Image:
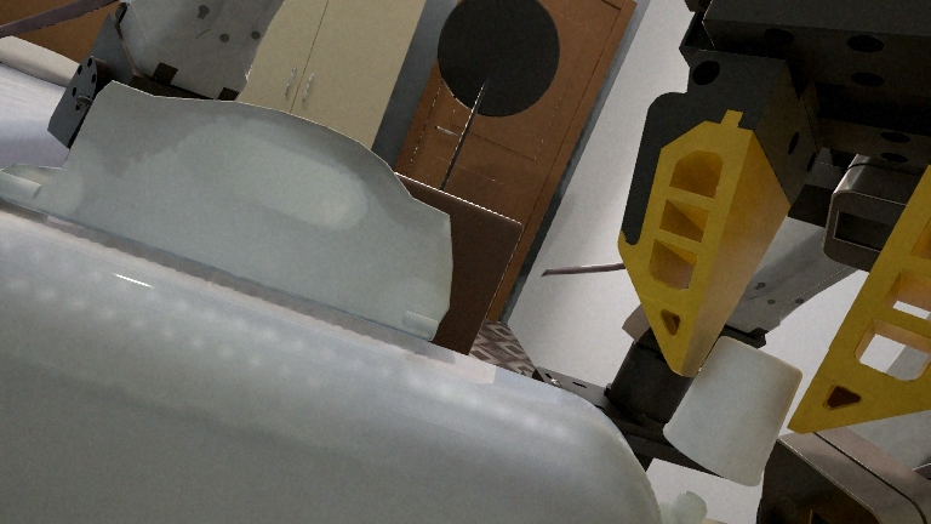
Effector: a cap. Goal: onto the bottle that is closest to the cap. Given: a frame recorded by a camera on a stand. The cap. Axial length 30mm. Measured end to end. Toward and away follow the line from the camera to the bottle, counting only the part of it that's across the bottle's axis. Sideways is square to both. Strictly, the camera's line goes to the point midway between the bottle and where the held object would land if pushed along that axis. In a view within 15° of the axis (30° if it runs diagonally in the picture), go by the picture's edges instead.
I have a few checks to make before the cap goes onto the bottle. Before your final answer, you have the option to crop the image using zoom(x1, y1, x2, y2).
zoom(600, 334, 790, 524)
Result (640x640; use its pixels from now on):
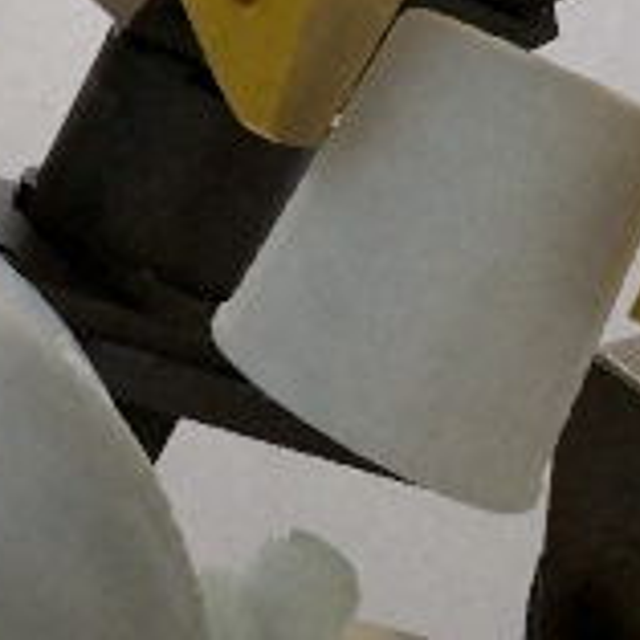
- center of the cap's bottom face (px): (364, 413)
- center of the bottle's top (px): (322, 553)
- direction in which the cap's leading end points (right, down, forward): [-0.39, 0.91, 0.11]
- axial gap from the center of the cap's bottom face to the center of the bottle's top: 0.81 cm
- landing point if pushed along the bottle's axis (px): (316, 502)
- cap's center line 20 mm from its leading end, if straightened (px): (487, 188)
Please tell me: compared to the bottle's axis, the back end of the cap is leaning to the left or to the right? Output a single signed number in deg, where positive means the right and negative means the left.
-1
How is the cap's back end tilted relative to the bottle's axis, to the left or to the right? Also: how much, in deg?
left, 1 degree
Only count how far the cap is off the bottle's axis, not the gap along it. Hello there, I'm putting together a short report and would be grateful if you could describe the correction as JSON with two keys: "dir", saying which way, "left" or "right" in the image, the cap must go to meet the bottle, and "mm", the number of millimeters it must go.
{"dir": "right", "mm": 1.9}
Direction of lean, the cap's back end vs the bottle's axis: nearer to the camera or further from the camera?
further
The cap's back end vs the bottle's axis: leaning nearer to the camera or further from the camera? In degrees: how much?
further, 3 degrees
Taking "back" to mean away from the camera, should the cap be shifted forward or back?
forward
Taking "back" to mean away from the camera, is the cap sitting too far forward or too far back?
too far back
